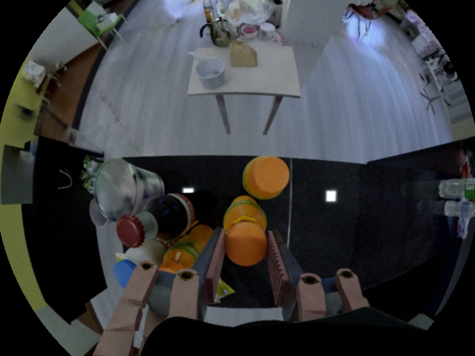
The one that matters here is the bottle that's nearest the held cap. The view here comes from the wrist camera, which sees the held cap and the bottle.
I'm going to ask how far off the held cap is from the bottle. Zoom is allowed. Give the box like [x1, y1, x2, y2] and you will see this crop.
[210, 180, 310, 280]
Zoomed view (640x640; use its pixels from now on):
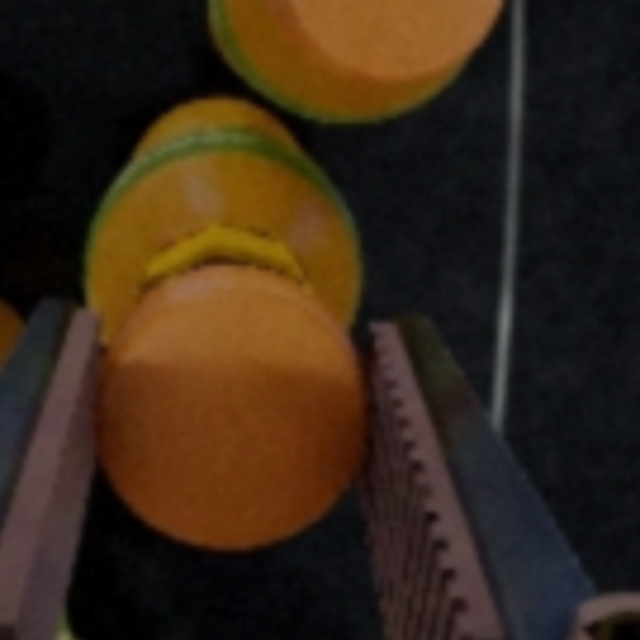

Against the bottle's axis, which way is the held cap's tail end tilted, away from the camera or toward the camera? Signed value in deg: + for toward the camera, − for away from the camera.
6

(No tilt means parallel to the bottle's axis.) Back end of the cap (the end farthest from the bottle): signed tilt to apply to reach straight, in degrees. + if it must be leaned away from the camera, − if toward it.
6°

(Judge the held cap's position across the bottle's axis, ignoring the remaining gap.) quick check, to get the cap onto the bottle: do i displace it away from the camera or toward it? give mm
toward the camera, 4 mm

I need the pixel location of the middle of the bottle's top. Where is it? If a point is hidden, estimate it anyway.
[226, 341]

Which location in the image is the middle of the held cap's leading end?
[229, 392]

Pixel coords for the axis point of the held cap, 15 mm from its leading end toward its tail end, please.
[231, 420]

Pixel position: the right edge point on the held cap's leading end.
[359, 382]

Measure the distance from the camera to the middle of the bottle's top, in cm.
14.2 cm

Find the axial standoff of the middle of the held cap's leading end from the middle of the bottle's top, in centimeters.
0.9 cm

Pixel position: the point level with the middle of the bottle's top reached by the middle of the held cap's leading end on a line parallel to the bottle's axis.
[228, 370]

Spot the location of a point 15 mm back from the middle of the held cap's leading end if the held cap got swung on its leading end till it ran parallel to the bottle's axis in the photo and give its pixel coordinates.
[231, 435]

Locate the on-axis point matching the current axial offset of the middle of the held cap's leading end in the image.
[228, 361]
